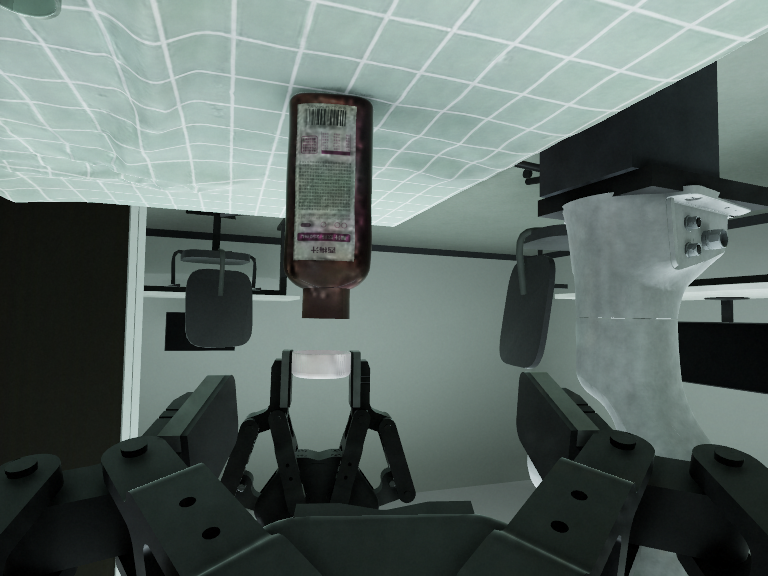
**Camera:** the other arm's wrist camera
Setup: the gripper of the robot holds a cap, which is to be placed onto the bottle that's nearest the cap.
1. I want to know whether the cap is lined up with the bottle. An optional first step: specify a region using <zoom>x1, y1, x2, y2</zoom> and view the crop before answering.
<zoom>260, 290, 370, 400</zoom>
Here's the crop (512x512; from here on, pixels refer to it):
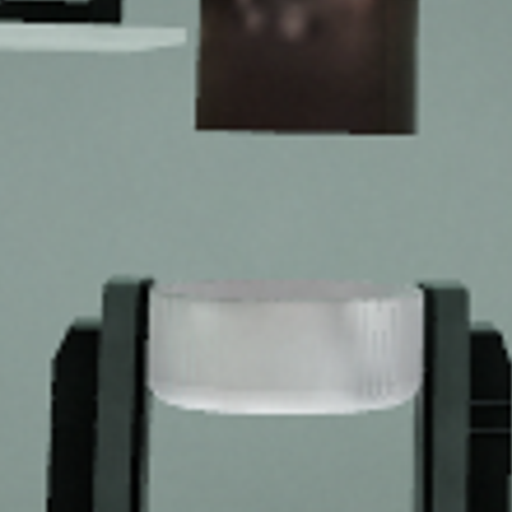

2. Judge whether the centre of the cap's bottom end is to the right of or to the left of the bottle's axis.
left

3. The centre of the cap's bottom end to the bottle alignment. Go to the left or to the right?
right
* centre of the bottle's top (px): (306, 133)
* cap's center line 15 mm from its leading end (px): (284, 388)
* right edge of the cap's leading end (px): (425, 289)
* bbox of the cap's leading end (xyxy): [147, 278, 425, 299]
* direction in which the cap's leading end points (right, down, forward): [0.02, -1.00, 0.06]
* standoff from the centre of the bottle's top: 23 mm
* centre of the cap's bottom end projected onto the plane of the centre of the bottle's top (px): (291, 133)
